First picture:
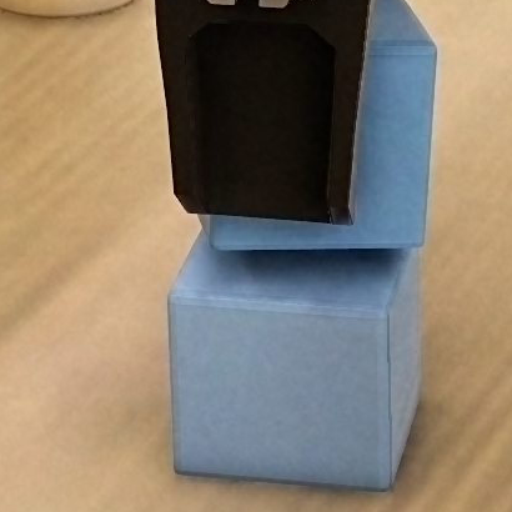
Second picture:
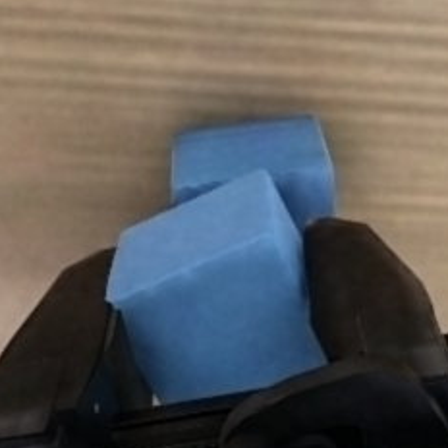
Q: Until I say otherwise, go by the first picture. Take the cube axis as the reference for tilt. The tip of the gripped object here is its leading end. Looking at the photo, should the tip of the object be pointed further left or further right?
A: It should be pointed further right.

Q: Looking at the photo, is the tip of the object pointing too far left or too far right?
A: It's pointing too far left.

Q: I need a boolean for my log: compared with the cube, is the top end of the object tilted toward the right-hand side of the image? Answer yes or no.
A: yes

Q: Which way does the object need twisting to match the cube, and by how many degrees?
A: Clockwise, 21°

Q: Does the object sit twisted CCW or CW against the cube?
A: It sits twisted 21° CCW.

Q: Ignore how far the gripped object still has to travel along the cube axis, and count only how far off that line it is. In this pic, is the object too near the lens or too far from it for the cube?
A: Too far

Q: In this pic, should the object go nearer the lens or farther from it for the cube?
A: Nearer

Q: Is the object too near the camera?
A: No

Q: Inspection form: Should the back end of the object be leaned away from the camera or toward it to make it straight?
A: The back end should be leaned 3° toward the camera.

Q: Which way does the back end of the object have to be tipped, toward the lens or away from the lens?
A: Toward the lens
